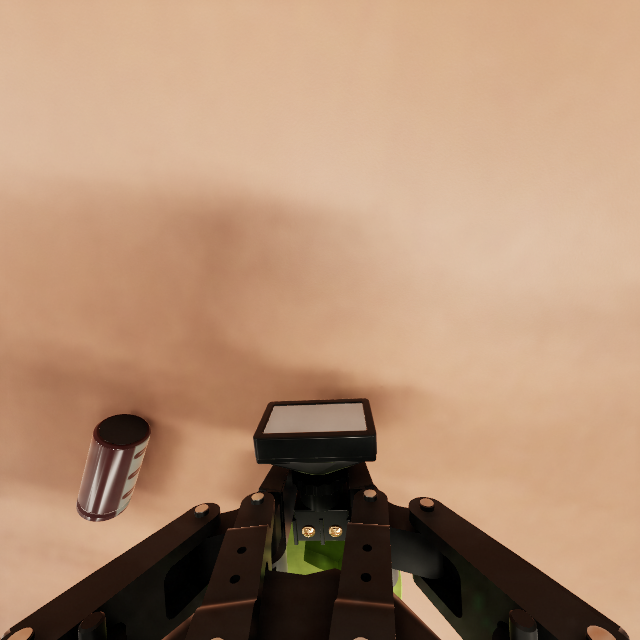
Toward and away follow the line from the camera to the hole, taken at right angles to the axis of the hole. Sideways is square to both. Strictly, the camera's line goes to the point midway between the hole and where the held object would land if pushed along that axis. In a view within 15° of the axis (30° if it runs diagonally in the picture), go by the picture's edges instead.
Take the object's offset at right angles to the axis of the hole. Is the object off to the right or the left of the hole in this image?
The left

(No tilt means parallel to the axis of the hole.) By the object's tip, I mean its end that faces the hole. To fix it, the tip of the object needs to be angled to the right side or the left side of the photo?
It needs to be angled to the left side.

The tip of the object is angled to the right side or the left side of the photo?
It is angled to the right side.

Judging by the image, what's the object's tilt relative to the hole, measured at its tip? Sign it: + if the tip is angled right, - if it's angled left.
26°
